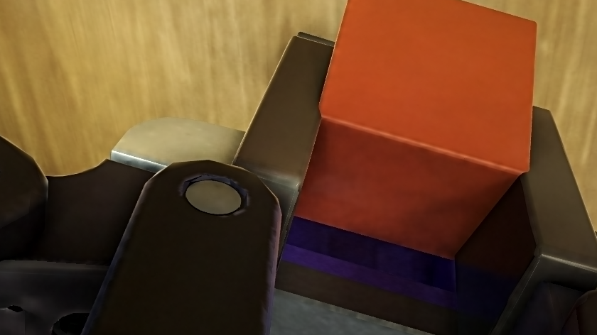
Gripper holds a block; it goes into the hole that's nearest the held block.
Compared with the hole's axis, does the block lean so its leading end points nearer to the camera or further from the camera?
Further

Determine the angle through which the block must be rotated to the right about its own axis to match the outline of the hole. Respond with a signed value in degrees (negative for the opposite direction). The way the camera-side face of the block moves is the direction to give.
0

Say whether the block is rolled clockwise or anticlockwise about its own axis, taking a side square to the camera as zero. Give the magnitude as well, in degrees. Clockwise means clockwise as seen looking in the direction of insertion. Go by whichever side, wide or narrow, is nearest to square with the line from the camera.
13° anticlockwise

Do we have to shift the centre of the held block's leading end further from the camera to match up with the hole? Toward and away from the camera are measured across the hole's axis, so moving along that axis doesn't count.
Yes

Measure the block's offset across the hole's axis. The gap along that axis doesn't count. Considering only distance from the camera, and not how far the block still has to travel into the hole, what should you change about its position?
Move it farther from the camera
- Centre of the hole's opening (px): x=368, y=205
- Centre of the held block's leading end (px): x=384, y=167
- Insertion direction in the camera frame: [-0.25, 0.79, 0.57]
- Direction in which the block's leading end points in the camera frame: [-0.16, 0.50, 0.85]
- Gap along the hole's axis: 8.9 mm
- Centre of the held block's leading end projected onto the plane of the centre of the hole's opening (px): x=367, y=210
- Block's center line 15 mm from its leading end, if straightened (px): x=417, y=84
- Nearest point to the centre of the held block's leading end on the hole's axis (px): x=385, y=162
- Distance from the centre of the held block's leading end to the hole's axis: 1.4 mm
